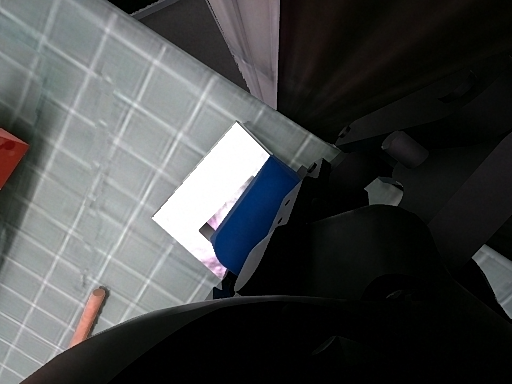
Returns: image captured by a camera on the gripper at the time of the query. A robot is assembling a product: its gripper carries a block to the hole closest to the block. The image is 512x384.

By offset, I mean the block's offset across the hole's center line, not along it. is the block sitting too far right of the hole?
yes
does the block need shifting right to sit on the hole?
no
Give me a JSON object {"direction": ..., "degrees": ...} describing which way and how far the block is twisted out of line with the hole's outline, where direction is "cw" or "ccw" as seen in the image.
{"direction": "ccw", "degrees": 8}
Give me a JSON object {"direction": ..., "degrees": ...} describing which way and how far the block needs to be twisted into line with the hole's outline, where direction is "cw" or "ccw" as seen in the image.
{"direction": "cw", "degrees": 8}
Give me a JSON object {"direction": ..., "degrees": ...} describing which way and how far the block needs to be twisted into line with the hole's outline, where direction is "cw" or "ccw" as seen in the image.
{"direction": "cw", "degrees": 8}
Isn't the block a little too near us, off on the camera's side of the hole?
Yes
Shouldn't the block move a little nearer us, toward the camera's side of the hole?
No
